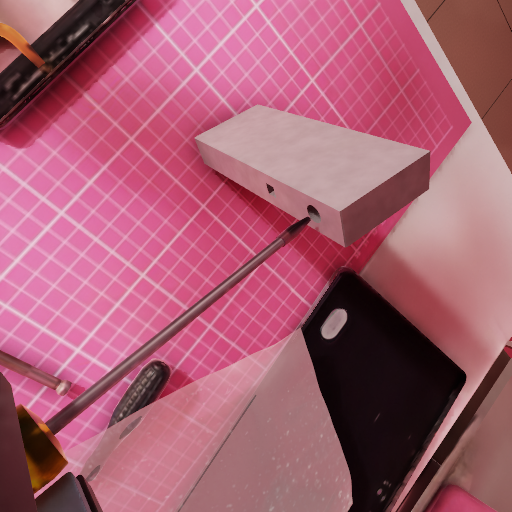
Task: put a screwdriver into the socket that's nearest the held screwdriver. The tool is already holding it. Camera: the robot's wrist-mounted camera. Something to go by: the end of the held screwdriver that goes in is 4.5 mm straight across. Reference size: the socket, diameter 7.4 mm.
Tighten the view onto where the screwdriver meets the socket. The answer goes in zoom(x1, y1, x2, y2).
zoom(240, 160, 350, 270)
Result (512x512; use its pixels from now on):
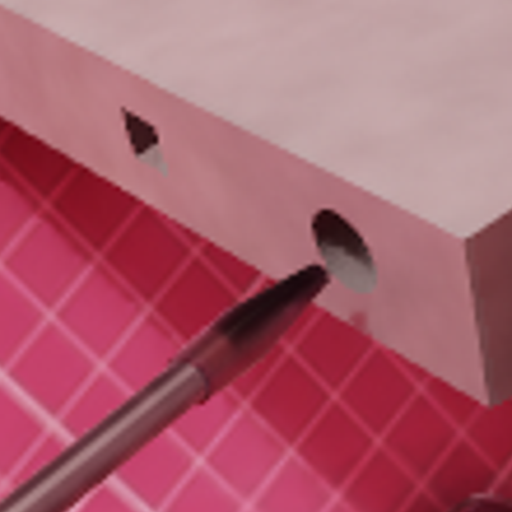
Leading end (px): (318, 274)
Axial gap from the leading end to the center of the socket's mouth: 2.8 mm
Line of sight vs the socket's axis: 63.5°
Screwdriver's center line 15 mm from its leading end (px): (201, 370)
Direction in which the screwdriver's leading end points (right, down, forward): [0.63, -0.51, 0.58]
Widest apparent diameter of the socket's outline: 98 px
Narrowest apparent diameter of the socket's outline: 44 px
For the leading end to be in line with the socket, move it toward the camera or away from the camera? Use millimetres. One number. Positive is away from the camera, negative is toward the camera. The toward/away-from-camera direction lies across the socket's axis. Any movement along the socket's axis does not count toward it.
-0.2
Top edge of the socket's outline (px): (317, 211)
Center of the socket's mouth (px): (344, 252)
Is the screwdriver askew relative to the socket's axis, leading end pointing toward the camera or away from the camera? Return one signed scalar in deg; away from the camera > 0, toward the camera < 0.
20.0
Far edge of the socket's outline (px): (326, 264)
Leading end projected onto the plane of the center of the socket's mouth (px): (345, 256)
